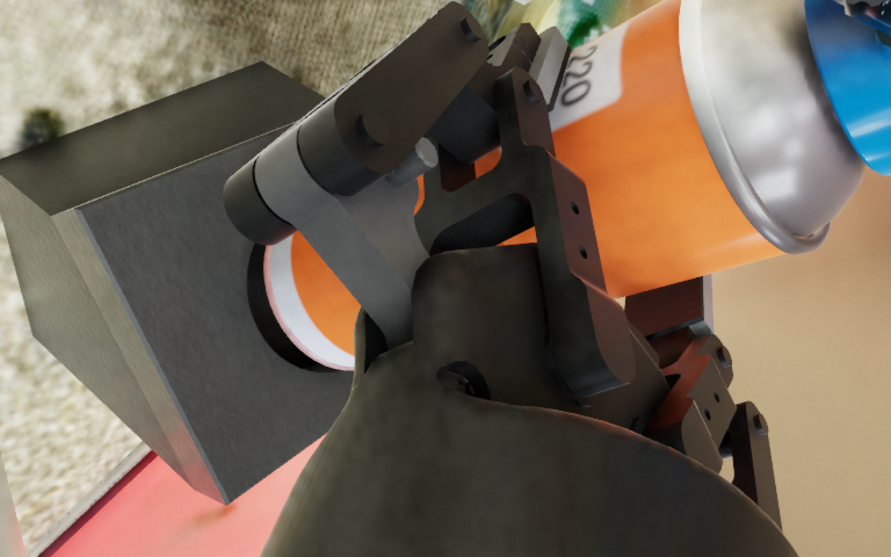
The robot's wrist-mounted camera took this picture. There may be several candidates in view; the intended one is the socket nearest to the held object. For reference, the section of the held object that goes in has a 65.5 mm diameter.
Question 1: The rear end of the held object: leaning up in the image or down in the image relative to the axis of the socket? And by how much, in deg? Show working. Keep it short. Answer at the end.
Leading end at [341, 282]
50 mm back along its center line: [433, 245]
If it were straight, that would be at [427, 279]
The difference has a component of 34.4 px up in the image
At about 3.13 px/mm, that's 34.4 / 3.13 = 11.0 mm
Its rear end leans asin(11.0 / 50) = 13° that way, so its leading end points down in the image
Answer: up, 13°
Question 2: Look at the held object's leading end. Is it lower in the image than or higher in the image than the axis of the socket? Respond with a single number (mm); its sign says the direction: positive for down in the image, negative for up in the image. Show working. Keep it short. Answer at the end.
Leading end at [341, 282], socket at [329, 283]
Gap along the axis ≈ 7.8 mm
Pushed straight in, it lands at [329, 282]
Its miss has a component of 0.3 px up in the image
Scale that way ≈ 2.66 px/mm
Offset = 0.3 / 2.66 = 0.1 mm
Answer: -0.1
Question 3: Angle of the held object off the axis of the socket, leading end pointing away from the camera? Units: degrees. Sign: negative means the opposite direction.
-5
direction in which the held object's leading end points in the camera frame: [-0.69, 0.25, 0.68]
